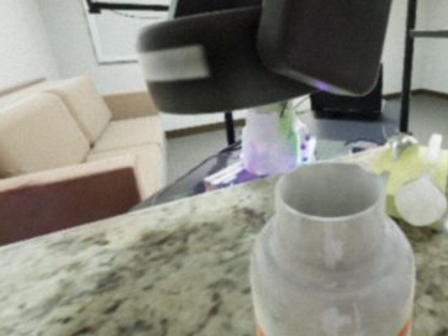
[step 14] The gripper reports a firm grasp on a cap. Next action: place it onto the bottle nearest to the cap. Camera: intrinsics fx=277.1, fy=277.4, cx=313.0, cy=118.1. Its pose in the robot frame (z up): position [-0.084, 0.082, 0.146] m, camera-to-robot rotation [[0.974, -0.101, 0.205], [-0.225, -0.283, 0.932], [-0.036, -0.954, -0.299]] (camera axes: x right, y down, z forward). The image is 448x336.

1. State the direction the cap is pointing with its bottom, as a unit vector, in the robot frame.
[0.10, -0.01, -0.99]
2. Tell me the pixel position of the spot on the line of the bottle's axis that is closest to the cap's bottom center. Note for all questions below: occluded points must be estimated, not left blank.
(327, 76)
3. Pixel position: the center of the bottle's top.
(329, 185)
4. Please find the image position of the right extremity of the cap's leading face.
(343, 73)
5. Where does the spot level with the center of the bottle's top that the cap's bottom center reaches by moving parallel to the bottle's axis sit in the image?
(266, 207)
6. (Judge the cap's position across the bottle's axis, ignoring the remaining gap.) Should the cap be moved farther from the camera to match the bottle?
Yes
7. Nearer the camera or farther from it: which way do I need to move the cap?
Farther from it.
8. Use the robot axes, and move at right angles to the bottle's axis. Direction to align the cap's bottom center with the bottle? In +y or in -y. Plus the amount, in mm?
+y, 6 mm
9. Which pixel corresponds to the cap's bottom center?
(254, 86)
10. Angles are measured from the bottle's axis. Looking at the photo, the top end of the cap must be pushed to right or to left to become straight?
right
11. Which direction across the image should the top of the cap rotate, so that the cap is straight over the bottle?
Right
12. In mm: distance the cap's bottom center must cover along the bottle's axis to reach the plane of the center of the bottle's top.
31 mm
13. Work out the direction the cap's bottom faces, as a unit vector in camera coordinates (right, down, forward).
[0.14, 0.94, 0.31]
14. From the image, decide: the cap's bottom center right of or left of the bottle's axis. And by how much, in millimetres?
left, 17 mm
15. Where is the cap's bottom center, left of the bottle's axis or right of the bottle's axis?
left
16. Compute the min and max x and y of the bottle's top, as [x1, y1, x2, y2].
[274, 160, 386, 220]
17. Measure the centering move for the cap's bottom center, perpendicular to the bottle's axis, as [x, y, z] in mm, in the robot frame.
[18.4, 5.8, 0.0]
